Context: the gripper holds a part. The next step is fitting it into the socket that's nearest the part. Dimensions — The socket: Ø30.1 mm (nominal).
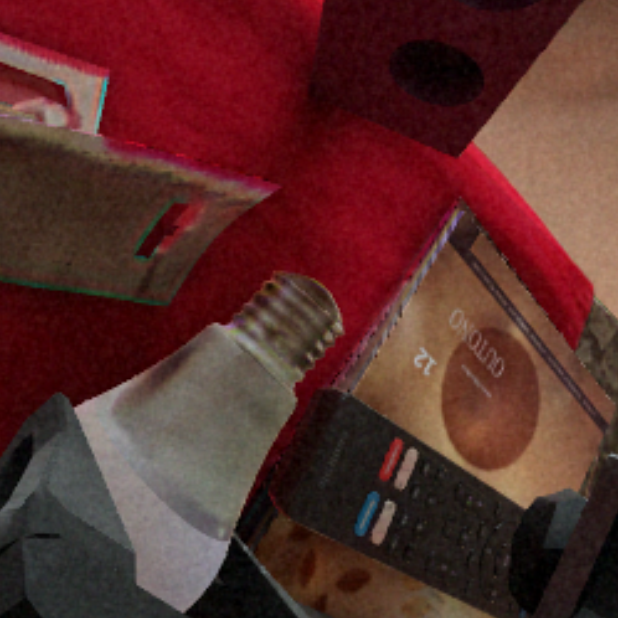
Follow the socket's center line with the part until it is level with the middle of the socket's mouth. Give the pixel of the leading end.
[433, 75]

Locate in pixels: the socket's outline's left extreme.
[389, 57]

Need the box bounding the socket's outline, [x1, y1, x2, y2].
[388, 40, 484, 106]

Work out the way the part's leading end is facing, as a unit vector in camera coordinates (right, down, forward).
[0.68, -0.72, 0.09]

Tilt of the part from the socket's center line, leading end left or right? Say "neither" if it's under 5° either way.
Right

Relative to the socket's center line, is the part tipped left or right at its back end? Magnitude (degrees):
14° left

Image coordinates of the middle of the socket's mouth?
[434, 74]

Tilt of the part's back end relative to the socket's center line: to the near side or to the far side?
Far side

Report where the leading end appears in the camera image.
[321, 287]
